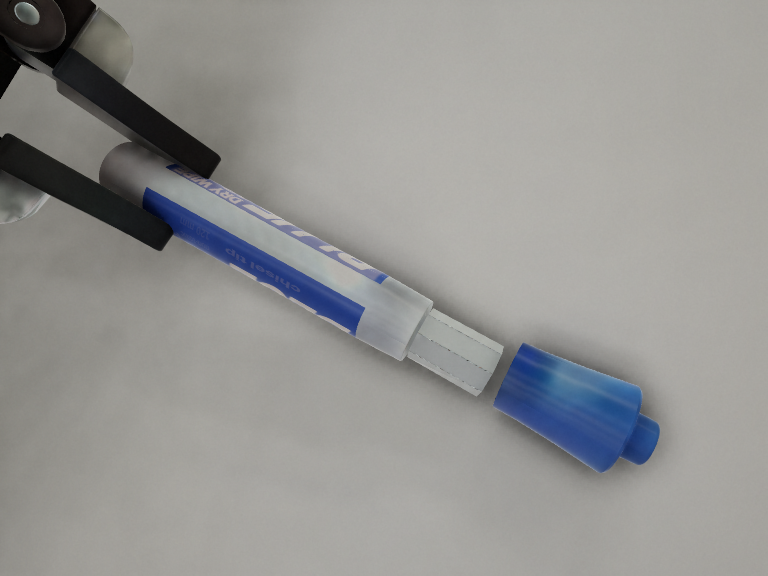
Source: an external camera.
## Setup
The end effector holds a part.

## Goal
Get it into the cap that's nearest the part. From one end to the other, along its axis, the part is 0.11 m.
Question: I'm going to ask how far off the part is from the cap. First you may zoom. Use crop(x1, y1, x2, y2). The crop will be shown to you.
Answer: crop(340, 240, 600, 500)
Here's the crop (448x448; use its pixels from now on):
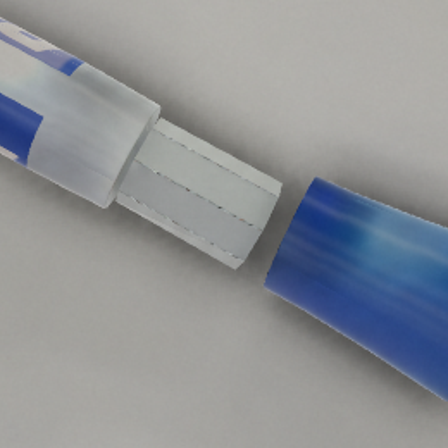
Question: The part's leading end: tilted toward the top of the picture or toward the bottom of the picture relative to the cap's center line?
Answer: Down
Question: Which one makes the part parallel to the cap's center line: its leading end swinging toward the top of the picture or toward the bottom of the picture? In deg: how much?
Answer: Up, 2°
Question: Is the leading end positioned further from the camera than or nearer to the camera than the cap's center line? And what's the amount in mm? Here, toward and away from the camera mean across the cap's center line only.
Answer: Hard to tell from this view: probably between 6 mm nearer and 13 mm further. A closer look or another angle would help.
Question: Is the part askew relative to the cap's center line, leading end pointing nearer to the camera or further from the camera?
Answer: Further
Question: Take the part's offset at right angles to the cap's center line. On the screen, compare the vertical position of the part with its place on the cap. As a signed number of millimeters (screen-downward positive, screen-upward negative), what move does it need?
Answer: -1 mm
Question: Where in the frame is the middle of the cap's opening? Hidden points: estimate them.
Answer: [290, 231]
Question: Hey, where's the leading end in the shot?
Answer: [258, 226]
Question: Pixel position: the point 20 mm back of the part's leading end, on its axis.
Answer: [125, 153]
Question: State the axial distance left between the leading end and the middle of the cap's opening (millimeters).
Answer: 4 mm
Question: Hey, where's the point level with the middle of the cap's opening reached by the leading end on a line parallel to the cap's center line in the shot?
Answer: [286, 240]
